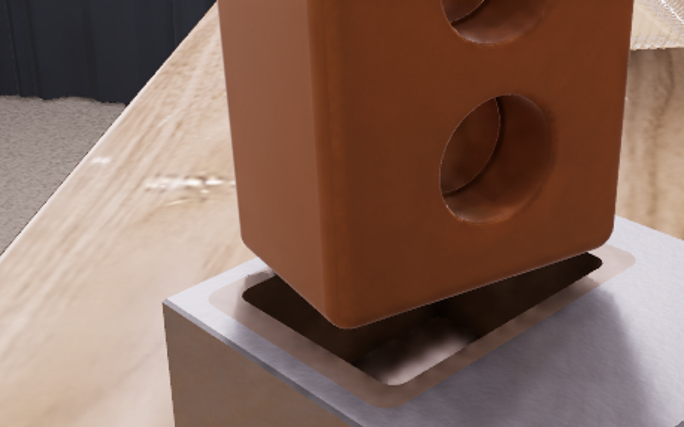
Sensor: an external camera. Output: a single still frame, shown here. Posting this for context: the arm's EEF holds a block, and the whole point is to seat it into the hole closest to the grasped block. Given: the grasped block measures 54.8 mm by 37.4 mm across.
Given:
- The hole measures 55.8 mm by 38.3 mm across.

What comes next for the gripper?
Swing the block's rear end 3° right and 2° closer to the camera, pivoting on its leading end. Roll it 15° counterclockwise, as seen from its rear end. Shift the block 1 mm right. Then slide it straight in.

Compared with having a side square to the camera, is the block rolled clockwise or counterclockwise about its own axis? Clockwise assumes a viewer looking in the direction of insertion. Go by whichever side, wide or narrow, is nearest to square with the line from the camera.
Counterclockwise
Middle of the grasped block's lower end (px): [421, 249]
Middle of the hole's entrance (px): [423, 278]
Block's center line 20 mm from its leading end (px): [420, 143]
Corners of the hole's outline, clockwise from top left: [234, 294], [445, 194], [609, 261], [392, 389]
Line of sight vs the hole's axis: 59°
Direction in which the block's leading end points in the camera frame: [0.10, 0.87, 0.49]
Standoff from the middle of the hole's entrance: 6 mm
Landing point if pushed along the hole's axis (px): [419, 276]
